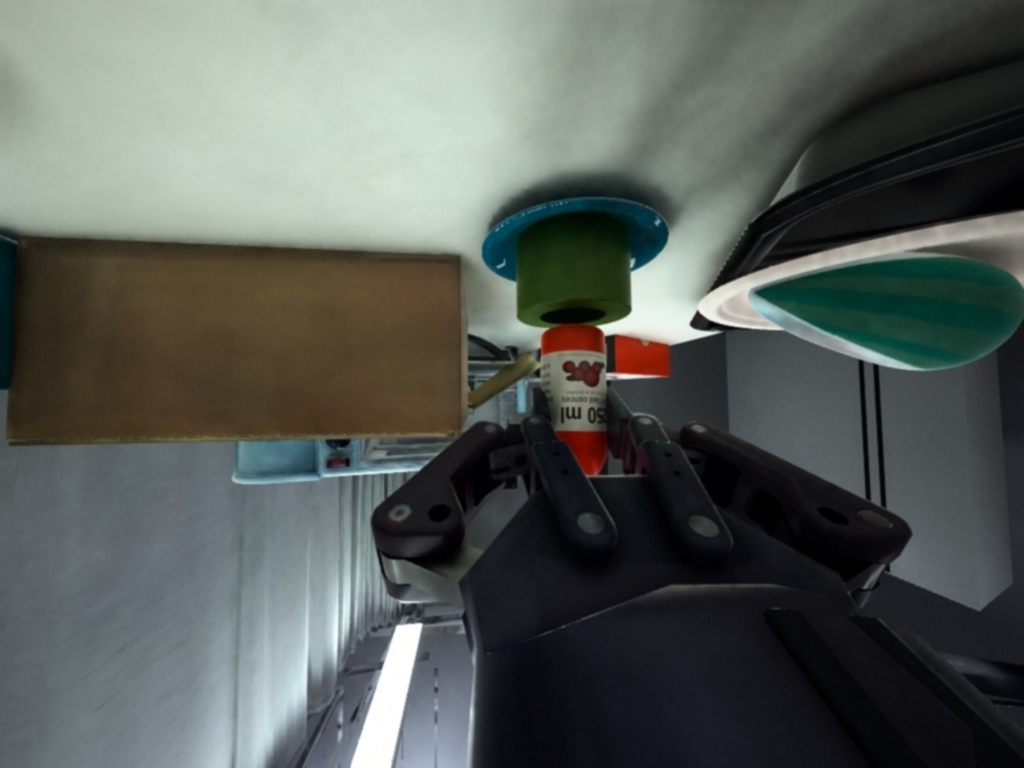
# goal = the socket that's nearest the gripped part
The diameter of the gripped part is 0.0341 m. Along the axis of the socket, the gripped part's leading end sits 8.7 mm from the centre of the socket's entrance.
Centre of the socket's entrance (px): (572, 316)
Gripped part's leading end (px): (572, 331)
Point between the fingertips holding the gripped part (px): (569, 402)
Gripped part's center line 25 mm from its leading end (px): (572, 377)
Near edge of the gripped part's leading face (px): (572, 322)
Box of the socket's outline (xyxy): [539, 307, 606, 324]
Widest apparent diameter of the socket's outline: 67 px
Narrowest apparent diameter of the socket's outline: 16 px
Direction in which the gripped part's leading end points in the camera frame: [0.02, -0.99, 0.13]
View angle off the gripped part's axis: 73°
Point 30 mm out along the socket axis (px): (573, 371)
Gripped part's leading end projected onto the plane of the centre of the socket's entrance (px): (572, 315)
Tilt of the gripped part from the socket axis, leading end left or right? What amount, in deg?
0°
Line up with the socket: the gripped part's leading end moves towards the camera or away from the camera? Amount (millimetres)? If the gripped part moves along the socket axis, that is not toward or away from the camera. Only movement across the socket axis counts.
2.5 mm away
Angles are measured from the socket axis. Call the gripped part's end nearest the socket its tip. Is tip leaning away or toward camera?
away
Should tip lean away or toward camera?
toward
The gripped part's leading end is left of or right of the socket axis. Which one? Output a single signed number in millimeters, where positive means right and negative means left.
-0.1
